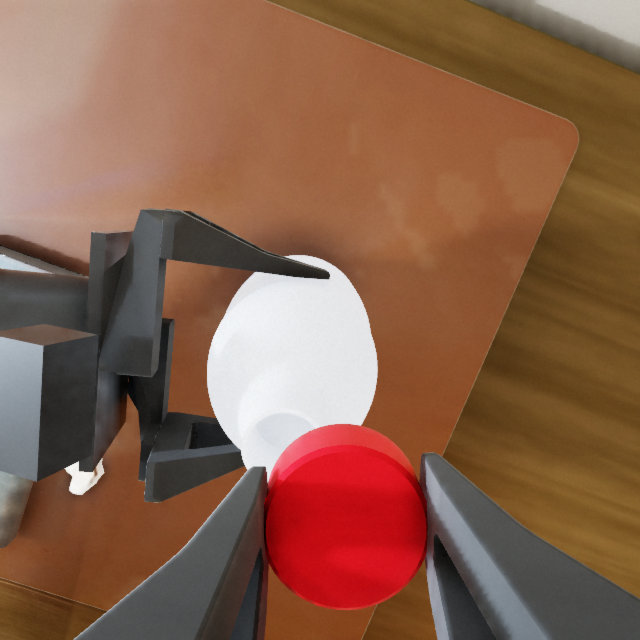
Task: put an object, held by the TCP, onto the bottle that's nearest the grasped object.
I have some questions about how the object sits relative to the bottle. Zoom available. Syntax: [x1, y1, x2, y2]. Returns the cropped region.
[130, 310, 440, 620]
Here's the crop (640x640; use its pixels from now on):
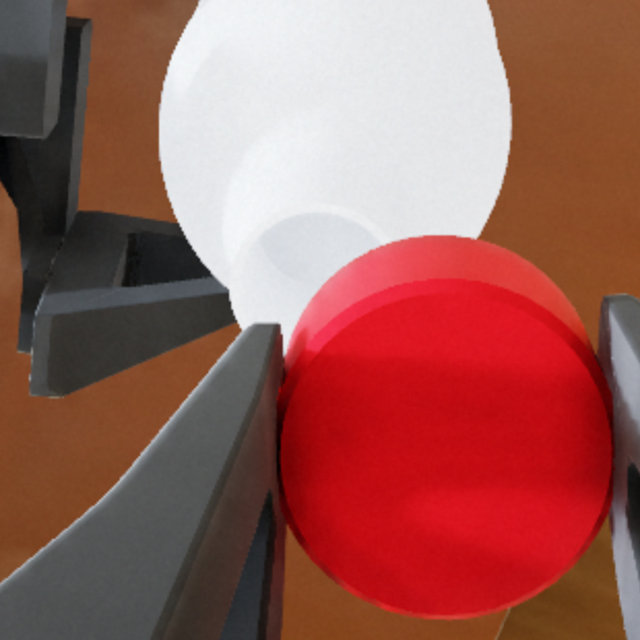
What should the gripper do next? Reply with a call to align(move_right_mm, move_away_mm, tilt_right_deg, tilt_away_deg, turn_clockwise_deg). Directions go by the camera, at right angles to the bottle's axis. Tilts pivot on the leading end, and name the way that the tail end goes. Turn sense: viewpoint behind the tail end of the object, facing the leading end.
align(-14.3, 9.3, 1, 5, 0)
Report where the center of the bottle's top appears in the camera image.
(317, 287)
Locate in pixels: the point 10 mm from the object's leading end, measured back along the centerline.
(443, 430)
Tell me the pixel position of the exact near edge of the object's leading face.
(441, 233)
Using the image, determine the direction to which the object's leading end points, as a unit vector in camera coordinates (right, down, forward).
[0.00, -0.07, 1.00]
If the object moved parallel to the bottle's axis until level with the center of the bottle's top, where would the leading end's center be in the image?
(420, 225)
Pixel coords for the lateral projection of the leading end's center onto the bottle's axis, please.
(294, 474)
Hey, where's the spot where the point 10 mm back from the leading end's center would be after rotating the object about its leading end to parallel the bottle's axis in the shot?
(444, 439)
